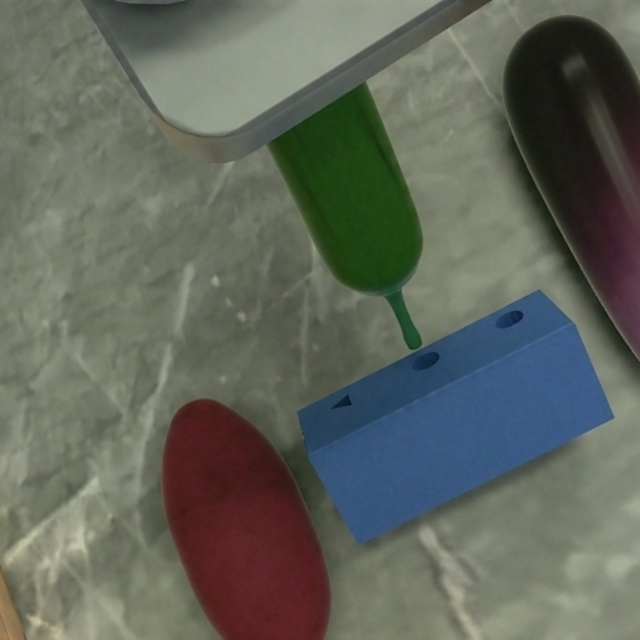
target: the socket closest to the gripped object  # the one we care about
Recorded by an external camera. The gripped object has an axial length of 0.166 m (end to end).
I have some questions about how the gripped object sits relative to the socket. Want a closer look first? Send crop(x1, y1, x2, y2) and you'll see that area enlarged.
crop(360, 250, 510, 400)
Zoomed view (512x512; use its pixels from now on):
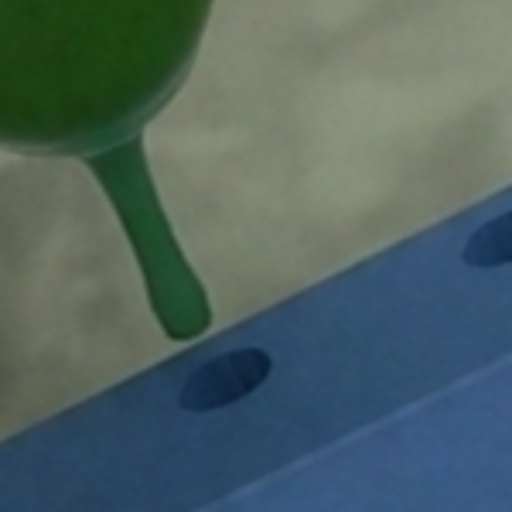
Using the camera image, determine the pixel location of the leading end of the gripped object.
(188,324)
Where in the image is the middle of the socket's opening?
(225,379)
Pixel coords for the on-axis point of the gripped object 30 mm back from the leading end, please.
(69,56)
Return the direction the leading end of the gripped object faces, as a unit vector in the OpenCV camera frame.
[0.37, 0.71, 0.60]
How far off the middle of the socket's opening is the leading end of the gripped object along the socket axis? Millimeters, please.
3.7 mm
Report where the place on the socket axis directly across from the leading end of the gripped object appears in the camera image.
(207,343)
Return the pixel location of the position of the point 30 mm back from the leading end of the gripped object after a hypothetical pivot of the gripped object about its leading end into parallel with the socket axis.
(38,20)
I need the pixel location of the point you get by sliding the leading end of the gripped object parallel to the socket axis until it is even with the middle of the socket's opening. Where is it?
(206,360)
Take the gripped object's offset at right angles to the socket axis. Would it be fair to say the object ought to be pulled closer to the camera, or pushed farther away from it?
pulled
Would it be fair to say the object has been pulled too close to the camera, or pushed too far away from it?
pushed
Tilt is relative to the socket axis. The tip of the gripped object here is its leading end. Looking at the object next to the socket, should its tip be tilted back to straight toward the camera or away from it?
Its tip should be tilted back toward the camera.
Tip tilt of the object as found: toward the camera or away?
As found, the tip is tilted 15° away from the camera.
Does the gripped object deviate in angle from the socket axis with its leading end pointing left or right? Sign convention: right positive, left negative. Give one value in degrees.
-2
